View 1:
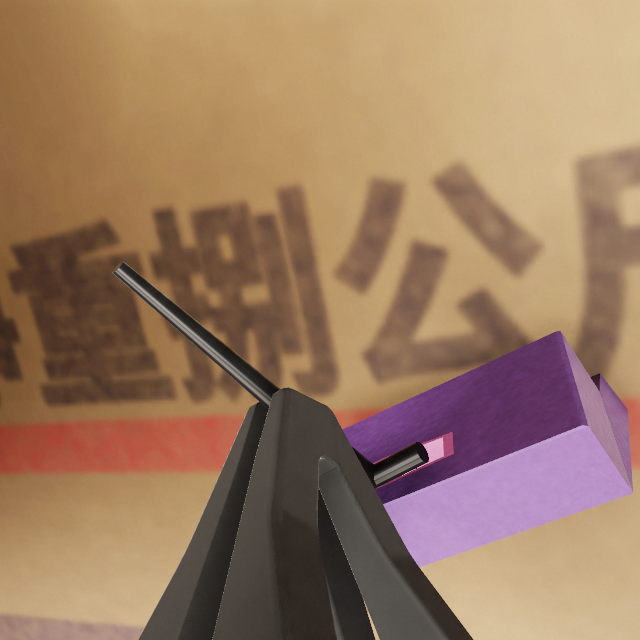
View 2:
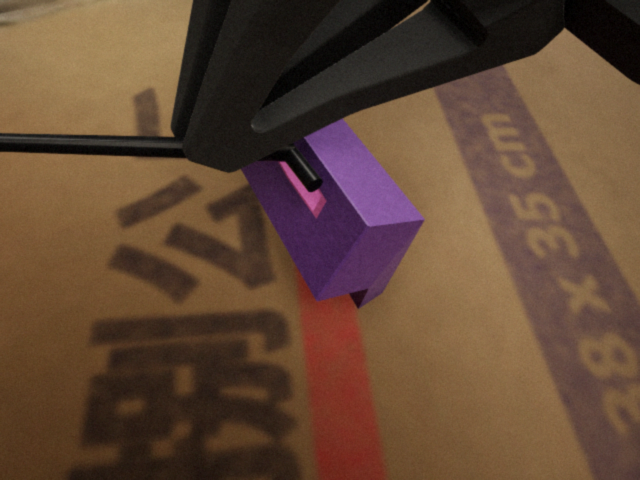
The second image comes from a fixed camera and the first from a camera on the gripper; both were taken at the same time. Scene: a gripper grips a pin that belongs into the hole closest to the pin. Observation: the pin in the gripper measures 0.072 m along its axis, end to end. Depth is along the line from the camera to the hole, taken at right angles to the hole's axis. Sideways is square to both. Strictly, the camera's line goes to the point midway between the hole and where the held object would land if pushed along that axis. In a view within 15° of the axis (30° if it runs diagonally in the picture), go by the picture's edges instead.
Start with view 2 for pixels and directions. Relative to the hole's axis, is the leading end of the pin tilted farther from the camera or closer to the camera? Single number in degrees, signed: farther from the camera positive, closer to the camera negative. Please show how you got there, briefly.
If it were straight, the pin would be seen about 55° from end-on
It's seen about 49° from end-on
Its tail end leans 55 - 49 = 6° closer to the camera, so its leading end points farther from the camera
So: 6
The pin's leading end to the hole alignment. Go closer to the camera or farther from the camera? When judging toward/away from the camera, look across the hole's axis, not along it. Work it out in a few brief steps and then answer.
View 2: leading end at (294, 150), hole at (293, 168)
View 1: leading end at (376, 485), hole at (386, 470)
Let g be the gap along the axis, d the offset away from view 2's camera, and s the offset downward in view 2
s ≈ -4.9 mm
In view 2 it looks -0.3 mm out along the axis: 0.82 g + 0.57 d + 0.01 s = -0.3
In view 1 it looks -3.7 mm across the axis (right is positive): 0.99 d - 0.17 s = -3.7
Solving: g = 2.9 mm, d = -4.6 mm
So: Farther
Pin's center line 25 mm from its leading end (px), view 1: (299, 420)
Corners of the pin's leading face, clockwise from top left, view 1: (328, 501), (428, 450), (429, 466), (327, 517)
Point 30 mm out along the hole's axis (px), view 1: (308, 380)
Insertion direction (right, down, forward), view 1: [0.58, 0.71, 0.40]
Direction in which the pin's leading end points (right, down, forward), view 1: [0.66, 0.62, 0.42]
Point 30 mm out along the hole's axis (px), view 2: (194, 169)
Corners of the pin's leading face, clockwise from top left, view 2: (272, 113), (325, 179), (317, 191), (266, 125)
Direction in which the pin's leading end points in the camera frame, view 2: [0.71, -0.13, 0.69]
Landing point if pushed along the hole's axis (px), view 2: (302, 150)
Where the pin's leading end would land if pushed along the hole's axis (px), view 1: (383, 493)
